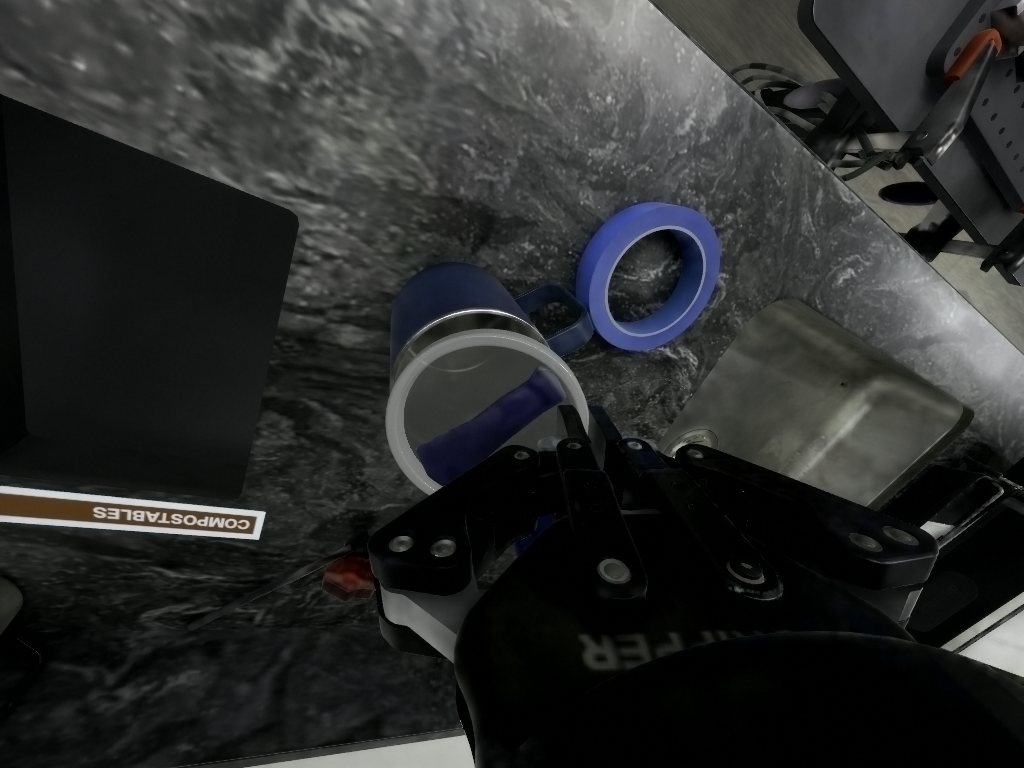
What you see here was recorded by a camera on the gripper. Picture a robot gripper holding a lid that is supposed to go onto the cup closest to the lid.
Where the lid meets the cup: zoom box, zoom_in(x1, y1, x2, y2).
zoom_in(340, 250, 680, 590)
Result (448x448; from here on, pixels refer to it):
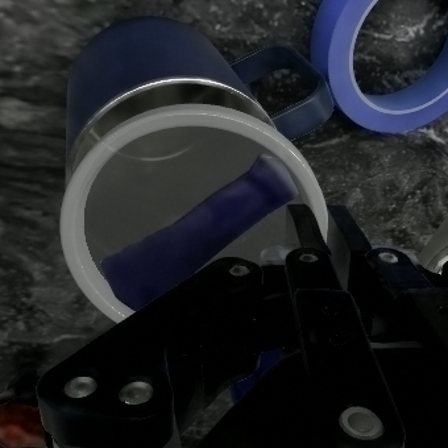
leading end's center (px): (196, 228)
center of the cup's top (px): (181, 184)
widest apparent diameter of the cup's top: 224 px
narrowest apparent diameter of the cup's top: 187 px
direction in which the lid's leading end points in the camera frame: [-0.01, -0.39, 0.92]
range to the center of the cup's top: 19.8 cm
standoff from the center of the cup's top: 28.4 mm
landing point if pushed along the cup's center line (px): (181, 186)
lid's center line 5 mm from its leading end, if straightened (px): (198, 237)
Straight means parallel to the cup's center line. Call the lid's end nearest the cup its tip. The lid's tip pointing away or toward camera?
away
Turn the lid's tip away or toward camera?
toward
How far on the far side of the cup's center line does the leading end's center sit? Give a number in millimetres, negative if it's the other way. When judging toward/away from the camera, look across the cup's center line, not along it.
1.2
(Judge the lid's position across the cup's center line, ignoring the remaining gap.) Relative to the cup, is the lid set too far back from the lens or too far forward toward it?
Too far back from the lens, 1.2 mm.
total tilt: 16.2°
